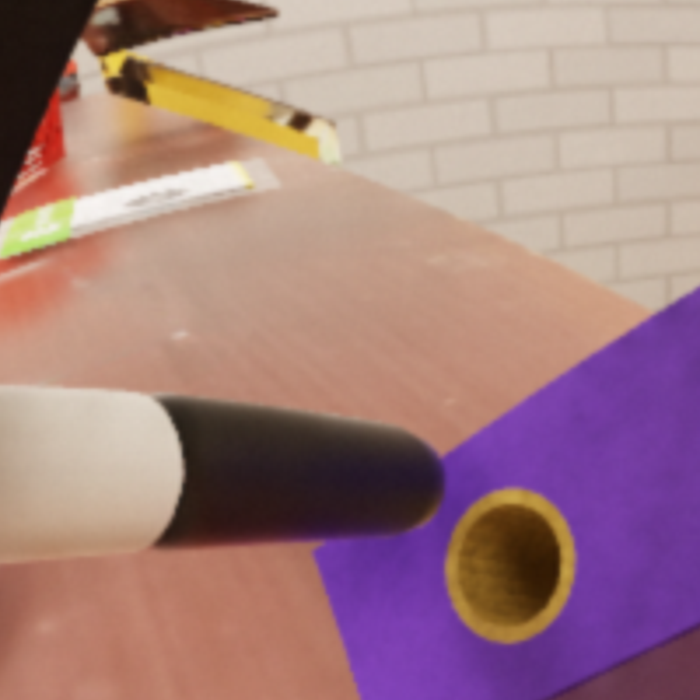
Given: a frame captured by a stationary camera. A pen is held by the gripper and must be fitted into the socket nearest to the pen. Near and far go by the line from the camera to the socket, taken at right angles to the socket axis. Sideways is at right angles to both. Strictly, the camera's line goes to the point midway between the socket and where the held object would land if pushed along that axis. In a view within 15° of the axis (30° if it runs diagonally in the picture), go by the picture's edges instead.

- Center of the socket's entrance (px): [507, 565]
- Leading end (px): [411, 482]
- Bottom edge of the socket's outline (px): [493, 625]
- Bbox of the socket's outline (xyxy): [457, 503, 561, 627]
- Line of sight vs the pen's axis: 34.9 deg
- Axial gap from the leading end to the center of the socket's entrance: 7.2 mm
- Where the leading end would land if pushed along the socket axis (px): [466, 496]
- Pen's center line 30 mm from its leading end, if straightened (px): [89, 420]
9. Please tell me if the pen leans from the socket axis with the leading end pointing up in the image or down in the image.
Up
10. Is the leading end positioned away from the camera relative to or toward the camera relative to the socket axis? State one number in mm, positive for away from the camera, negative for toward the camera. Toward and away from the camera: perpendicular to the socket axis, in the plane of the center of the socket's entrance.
5.7
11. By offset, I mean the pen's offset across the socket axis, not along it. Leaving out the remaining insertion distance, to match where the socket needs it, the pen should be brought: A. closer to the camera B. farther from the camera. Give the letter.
A
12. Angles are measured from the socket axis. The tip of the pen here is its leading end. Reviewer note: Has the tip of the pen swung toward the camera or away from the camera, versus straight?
The tip has swung 6.6° away from the camera.
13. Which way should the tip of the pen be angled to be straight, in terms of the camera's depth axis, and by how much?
Toward the camera, 6.6°
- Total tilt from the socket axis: 8.8 deg
